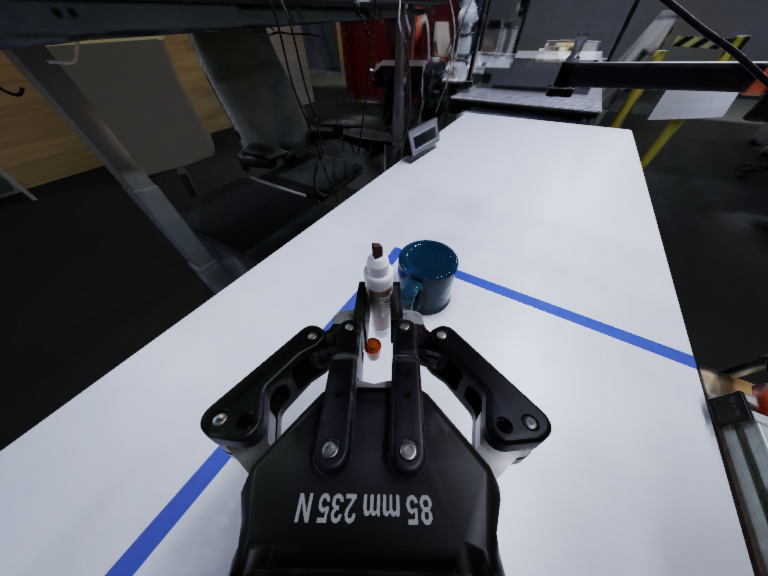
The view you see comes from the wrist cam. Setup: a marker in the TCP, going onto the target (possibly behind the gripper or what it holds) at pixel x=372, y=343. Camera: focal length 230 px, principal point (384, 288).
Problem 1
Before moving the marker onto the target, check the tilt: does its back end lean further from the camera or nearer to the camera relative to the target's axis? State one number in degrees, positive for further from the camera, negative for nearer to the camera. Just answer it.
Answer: -10

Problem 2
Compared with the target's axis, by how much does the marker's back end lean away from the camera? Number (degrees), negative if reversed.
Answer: -10

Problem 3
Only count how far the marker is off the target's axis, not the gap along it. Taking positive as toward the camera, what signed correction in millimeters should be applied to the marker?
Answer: -7 mm

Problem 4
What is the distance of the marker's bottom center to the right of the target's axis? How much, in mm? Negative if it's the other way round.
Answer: 11

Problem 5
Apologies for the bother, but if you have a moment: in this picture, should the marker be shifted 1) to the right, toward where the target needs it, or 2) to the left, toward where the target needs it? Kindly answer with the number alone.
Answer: 2
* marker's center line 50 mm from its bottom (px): (380, 303)
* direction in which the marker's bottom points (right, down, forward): [0.01, 0.52, 0.86]
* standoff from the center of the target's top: 39 mm
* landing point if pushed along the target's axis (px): (382, 348)
